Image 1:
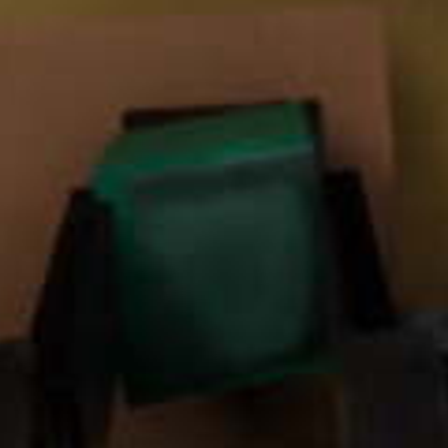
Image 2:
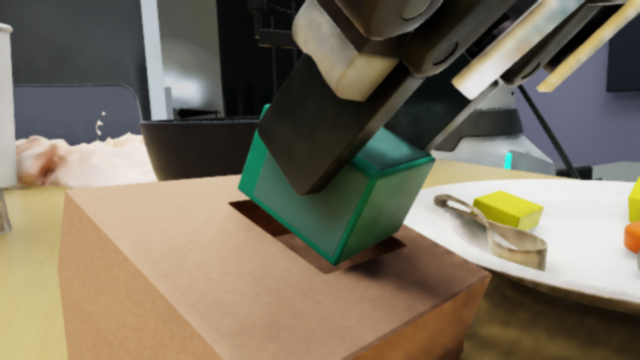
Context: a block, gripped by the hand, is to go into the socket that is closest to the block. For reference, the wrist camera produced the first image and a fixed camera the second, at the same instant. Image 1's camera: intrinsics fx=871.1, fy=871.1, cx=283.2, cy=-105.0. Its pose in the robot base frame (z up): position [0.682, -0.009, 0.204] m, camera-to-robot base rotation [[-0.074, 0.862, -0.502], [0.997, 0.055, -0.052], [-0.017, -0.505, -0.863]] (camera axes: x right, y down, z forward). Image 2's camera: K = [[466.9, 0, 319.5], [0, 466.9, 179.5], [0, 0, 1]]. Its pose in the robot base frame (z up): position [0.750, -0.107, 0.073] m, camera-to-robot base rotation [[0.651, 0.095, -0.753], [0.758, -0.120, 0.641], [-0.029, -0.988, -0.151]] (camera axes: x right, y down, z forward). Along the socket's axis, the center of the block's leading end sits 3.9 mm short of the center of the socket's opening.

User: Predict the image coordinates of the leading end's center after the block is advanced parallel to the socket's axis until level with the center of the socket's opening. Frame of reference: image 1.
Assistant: (224, 210)
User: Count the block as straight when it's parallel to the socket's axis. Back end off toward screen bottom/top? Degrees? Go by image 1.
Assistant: Toward screen bottom, 9°
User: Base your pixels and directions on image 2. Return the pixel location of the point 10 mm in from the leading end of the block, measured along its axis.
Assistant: (333, 181)
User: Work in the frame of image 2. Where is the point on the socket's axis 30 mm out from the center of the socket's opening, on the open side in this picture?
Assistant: (349, 122)
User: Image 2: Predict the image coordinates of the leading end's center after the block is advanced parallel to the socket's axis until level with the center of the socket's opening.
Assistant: (317, 224)
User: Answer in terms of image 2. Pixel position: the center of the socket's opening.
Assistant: (319, 224)
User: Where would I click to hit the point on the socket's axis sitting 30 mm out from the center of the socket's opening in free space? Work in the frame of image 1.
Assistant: (227, 247)
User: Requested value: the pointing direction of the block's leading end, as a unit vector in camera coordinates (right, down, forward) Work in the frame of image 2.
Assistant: [-0.35, 0.84, 0.42]
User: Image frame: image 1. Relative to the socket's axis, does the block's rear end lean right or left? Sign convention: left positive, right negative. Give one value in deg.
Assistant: 1
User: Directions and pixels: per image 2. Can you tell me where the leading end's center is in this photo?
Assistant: (320, 211)
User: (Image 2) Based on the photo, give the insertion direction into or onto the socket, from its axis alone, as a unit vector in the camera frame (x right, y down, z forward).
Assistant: [-0.26, 0.91, 0.32]
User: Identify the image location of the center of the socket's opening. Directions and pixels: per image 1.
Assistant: (227, 213)
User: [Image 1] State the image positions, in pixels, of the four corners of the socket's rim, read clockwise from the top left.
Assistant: (121, 110), (323, 98), (336, 318), (125, 334)
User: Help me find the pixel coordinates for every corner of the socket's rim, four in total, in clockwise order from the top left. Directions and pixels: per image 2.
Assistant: (226, 202), (315, 190), (408, 245), (325, 275)
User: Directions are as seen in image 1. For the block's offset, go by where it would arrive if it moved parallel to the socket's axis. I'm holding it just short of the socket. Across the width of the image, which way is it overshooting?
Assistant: To the left.
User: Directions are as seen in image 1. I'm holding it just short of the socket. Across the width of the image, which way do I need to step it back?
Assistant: To the right.
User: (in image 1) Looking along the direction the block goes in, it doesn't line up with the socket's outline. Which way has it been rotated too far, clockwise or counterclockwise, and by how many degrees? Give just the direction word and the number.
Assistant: counterclockwise 7
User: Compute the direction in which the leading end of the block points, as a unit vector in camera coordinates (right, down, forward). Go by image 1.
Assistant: [-0.04, 0.04, 1.00]
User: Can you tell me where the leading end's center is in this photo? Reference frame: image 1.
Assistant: (224, 214)
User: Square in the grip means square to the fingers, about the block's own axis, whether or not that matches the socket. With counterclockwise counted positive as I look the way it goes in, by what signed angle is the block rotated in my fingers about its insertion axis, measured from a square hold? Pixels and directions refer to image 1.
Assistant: 5°
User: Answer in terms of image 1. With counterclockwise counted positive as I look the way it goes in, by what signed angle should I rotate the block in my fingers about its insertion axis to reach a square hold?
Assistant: -5°
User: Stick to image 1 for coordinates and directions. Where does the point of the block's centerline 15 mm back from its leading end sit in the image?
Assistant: (221, 245)
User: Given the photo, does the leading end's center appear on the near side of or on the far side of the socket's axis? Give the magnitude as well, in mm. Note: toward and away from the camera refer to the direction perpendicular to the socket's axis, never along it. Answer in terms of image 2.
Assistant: near side, 0.2 mm
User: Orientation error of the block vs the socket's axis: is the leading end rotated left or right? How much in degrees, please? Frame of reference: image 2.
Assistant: left, 6°
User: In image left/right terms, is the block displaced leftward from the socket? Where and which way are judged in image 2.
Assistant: Yes
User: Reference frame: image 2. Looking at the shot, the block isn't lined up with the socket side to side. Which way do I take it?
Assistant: Right
